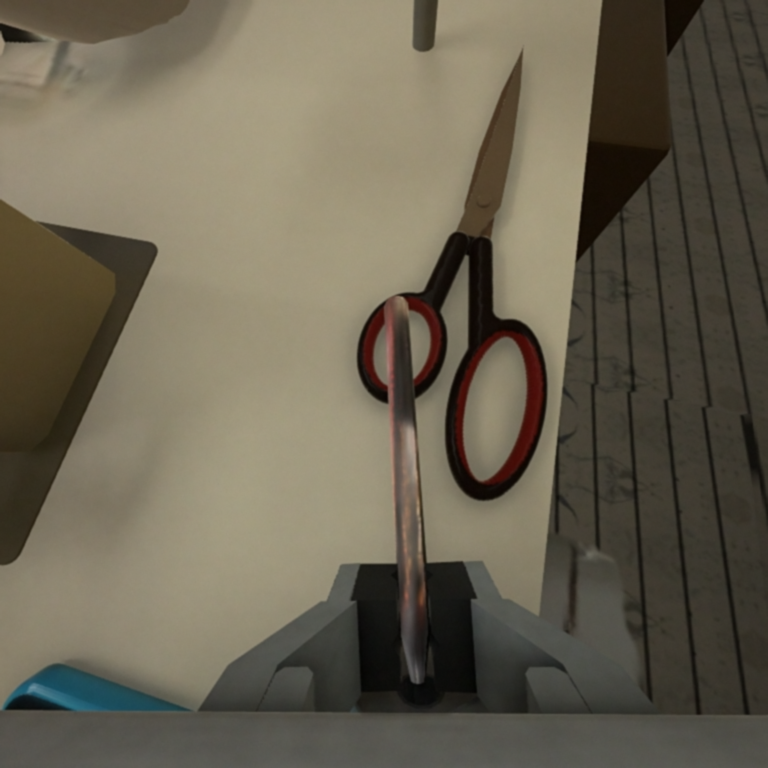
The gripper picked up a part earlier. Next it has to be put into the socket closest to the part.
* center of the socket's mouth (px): (420, 688)
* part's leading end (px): (418, 679)
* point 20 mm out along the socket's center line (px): (414, 589)
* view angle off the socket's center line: 58°
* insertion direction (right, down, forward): [0.05, 0.97, -0.24]
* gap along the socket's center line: 1.5 mm
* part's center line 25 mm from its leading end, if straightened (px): (410, 559)
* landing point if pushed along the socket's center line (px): (418, 687)
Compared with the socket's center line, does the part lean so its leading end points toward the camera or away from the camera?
toward
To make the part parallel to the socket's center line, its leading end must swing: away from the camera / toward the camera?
away
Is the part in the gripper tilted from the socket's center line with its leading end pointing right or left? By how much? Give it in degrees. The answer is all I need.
0°
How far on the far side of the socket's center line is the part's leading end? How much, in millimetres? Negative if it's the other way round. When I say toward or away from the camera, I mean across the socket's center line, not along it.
0.4
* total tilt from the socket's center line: 7°
